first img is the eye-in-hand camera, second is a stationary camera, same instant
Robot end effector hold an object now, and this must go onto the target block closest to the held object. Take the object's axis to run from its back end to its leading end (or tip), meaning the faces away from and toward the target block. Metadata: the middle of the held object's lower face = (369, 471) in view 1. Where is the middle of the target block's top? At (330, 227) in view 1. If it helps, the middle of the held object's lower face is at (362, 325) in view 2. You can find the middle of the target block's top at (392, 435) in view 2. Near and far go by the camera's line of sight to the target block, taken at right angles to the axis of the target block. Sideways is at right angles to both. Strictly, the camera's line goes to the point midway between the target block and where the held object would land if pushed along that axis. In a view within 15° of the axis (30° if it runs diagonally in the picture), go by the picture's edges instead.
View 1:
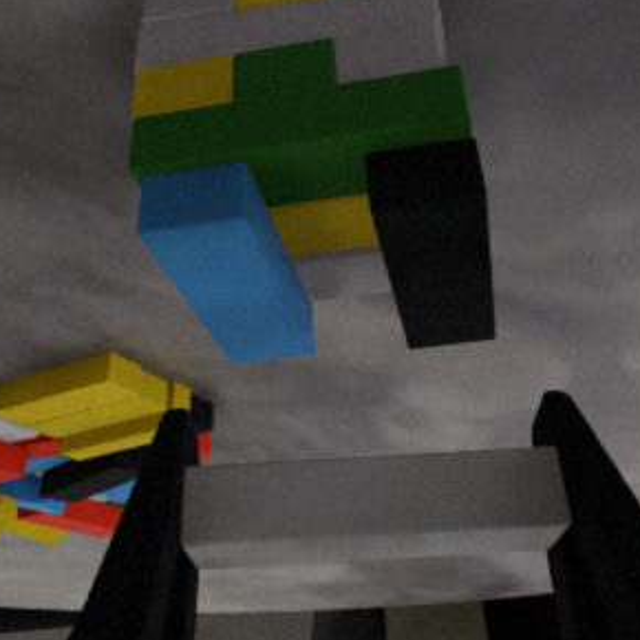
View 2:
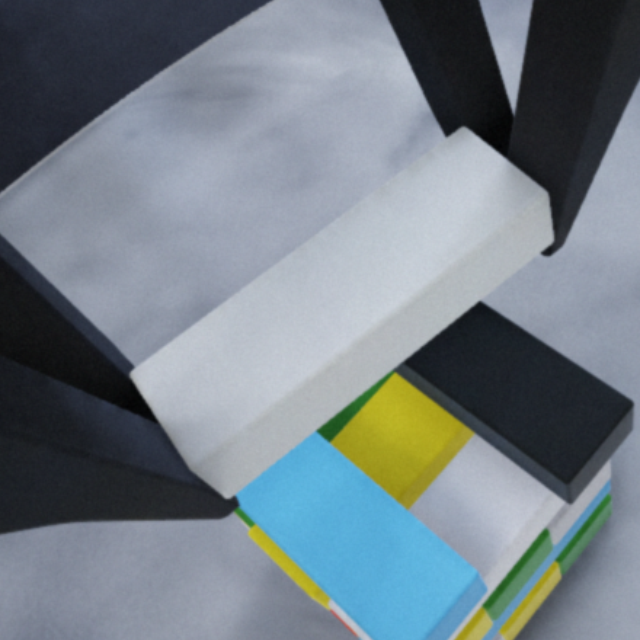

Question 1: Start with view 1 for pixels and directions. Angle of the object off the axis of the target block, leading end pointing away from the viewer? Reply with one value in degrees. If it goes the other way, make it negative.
0
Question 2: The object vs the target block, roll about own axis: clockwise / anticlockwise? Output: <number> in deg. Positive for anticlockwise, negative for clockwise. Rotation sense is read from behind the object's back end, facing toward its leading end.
-9
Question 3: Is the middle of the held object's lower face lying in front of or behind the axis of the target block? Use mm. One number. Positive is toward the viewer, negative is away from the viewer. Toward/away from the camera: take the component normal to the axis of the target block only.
-4.4
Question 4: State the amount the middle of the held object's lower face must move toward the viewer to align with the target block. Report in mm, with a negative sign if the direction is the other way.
+4.4
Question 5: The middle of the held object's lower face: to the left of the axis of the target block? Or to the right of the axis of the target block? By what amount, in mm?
Right, 3.2 mm
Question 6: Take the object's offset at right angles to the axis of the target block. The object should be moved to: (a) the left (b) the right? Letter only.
a
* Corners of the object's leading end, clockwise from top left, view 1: (183, 465), (556, 444), (535, 477), (199, 496)
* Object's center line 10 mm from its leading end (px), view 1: (375, 547)
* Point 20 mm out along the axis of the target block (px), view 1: (338, 341)
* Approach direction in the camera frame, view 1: [-0.05, -0.80, 0.60]
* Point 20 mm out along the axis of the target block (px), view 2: (360, 382)
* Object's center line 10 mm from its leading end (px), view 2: (339, 282)
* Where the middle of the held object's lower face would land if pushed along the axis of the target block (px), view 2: (423, 440)
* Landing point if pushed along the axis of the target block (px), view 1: (350, 239)
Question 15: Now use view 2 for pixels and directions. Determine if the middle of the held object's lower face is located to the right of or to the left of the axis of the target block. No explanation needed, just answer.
Right
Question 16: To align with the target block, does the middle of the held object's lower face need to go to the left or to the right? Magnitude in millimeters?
Left, 4.0 mm
